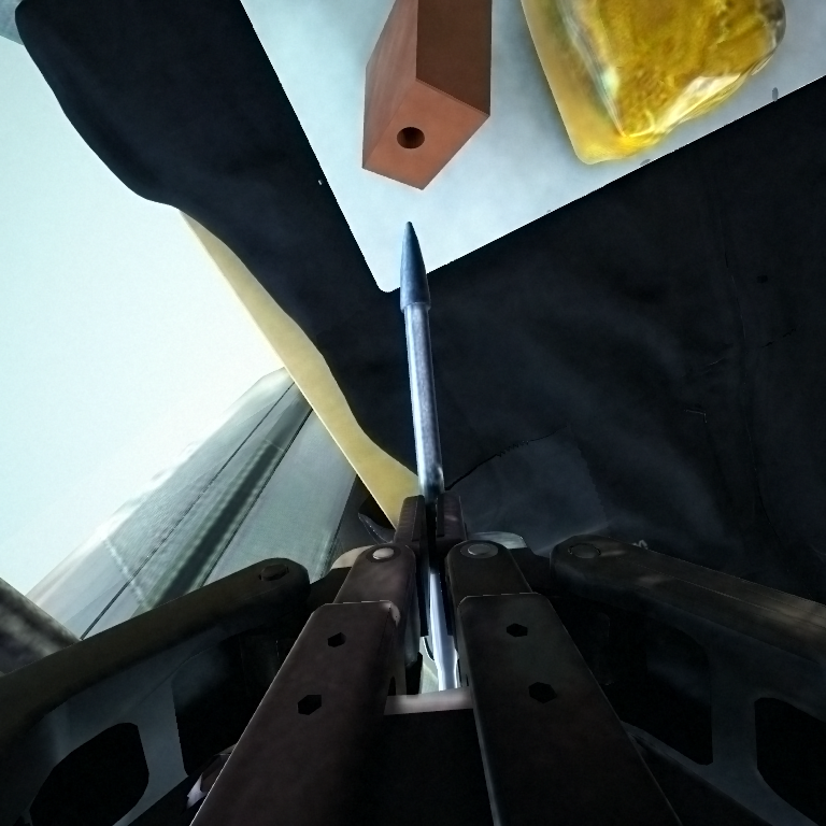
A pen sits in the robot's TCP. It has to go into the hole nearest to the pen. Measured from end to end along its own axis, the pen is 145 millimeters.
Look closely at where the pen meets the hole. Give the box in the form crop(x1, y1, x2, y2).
crop(280, 50, 520, 290)
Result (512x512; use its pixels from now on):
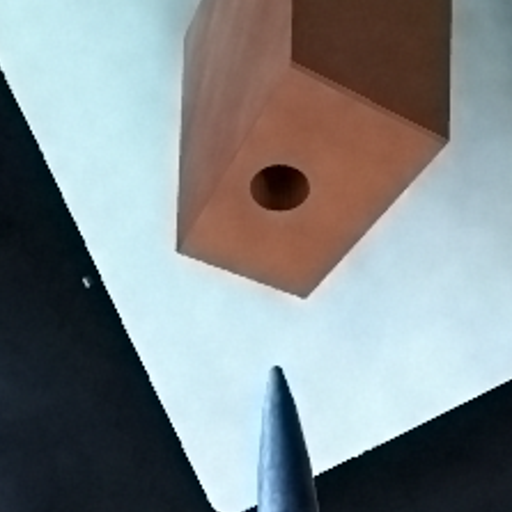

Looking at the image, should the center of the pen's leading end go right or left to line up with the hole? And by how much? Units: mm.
Left, 0.3 mm

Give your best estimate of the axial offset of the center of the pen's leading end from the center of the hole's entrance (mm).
25.0 mm

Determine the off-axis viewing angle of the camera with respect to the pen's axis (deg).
57°

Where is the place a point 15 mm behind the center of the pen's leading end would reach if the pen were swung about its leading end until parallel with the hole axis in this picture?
(272, 463)

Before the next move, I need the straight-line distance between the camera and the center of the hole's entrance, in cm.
15.4 cm

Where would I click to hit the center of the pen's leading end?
(275, 369)

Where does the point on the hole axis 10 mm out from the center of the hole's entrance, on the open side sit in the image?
(277, 252)

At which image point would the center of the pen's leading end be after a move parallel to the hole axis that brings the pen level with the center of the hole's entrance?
(280, 215)

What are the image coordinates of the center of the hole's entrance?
(279, 188)

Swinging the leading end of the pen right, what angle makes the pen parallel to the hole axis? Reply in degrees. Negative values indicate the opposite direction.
6

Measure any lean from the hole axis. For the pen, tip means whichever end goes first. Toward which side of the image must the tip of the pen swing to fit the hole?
Right

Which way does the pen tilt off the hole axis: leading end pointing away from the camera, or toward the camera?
Away

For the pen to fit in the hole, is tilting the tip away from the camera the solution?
No

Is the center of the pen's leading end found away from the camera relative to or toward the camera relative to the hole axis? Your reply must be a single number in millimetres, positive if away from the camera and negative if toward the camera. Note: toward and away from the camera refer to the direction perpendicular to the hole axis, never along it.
5.5

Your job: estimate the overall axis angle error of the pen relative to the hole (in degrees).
7°
